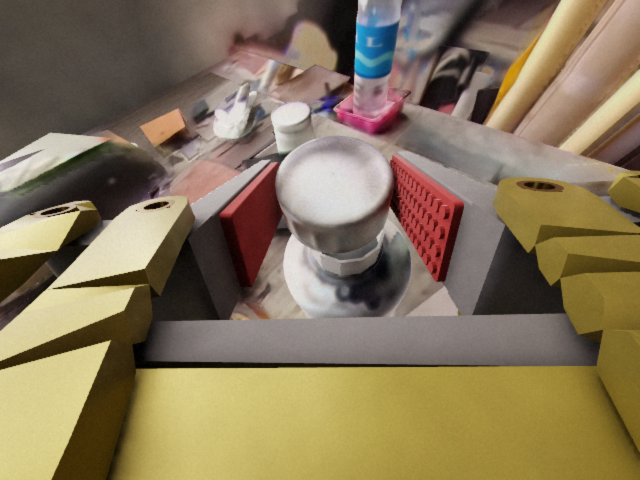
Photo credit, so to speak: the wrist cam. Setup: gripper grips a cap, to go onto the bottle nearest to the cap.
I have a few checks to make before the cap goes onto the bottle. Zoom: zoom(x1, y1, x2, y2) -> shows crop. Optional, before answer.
zoom(270, 140, 440, 310)
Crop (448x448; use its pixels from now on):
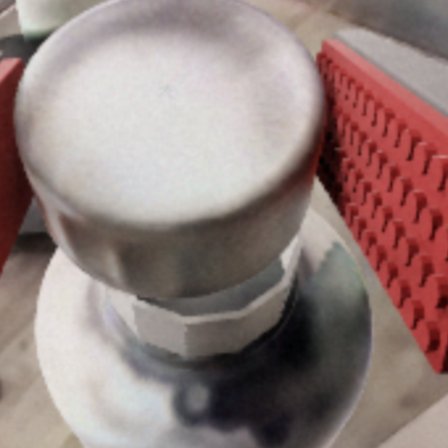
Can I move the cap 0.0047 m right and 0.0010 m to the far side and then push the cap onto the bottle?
Not yet. Swing the cap's upper end 5° to the far side, pivoting on its bottom. Then make that move, and guide it straight on.
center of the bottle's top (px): (198, 231)
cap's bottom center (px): (172, 177)
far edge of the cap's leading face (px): (171, 75)
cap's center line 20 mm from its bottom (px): (170, 100)
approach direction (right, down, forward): [0.09, 0.52, 0.85]
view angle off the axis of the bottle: 34°
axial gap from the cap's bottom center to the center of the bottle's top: 0.0190 m
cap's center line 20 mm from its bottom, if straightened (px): (168, 92)
